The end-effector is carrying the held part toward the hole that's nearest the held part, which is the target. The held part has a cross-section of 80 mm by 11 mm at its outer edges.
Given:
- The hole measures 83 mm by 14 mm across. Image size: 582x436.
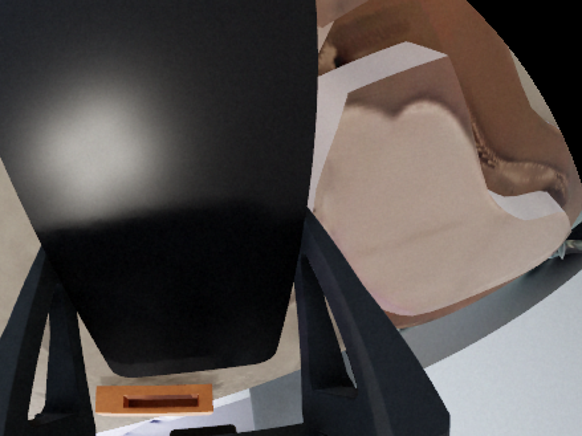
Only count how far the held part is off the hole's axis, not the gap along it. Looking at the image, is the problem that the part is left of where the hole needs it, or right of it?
It's right of it.
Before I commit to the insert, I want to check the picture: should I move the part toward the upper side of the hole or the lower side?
Move it toward the upper side in the picture.
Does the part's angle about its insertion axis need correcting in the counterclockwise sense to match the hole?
No.
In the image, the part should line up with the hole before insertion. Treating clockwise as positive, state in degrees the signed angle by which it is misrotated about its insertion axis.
-3°
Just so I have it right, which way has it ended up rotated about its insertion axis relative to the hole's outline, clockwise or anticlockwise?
Anticlockwise
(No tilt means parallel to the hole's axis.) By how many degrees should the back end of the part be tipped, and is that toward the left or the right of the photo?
5°, toward the right.
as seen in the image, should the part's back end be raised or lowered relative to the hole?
it should be lowered.
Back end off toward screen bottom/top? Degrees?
Toward screen top, 15°
